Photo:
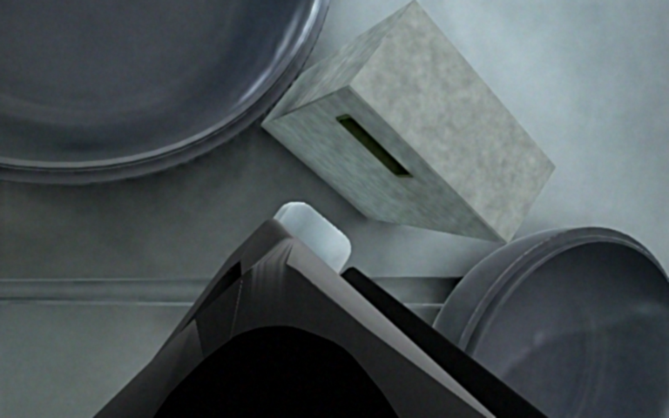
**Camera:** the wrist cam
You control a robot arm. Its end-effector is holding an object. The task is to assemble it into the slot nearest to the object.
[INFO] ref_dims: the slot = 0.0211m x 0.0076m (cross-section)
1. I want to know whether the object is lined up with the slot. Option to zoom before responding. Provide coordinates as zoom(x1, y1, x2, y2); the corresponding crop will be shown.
zoom(250, 70, 470, 290)
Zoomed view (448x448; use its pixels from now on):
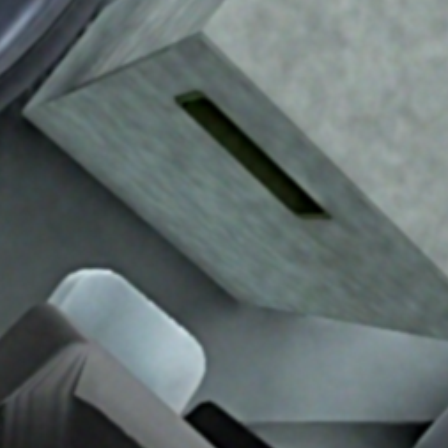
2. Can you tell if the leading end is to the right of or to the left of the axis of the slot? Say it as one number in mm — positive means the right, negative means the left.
0.4
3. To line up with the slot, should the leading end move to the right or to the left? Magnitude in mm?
0.4 mm left
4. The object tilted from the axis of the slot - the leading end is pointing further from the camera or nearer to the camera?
further
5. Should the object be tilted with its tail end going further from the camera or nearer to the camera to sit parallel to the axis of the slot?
further
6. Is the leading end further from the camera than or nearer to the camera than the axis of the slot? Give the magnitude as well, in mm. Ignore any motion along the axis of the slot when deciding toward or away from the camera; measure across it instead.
0.4 mm nearer
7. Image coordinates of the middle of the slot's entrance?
(253, 158)
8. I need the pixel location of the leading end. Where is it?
(149, 306)
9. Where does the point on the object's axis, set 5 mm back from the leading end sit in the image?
(125, 341)
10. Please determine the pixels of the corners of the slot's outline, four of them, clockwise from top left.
(178, 104), (205, 96), (327, 213), (294, 213)
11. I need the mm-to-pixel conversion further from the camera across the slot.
2.9
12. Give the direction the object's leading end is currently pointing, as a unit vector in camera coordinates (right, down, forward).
[0.54, -0.80, 0.28]
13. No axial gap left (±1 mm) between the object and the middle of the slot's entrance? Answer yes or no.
no
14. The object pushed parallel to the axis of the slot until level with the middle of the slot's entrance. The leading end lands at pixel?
(256, 159)
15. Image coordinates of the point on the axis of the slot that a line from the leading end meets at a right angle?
(146, 305)
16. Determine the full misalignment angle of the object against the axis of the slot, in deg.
5
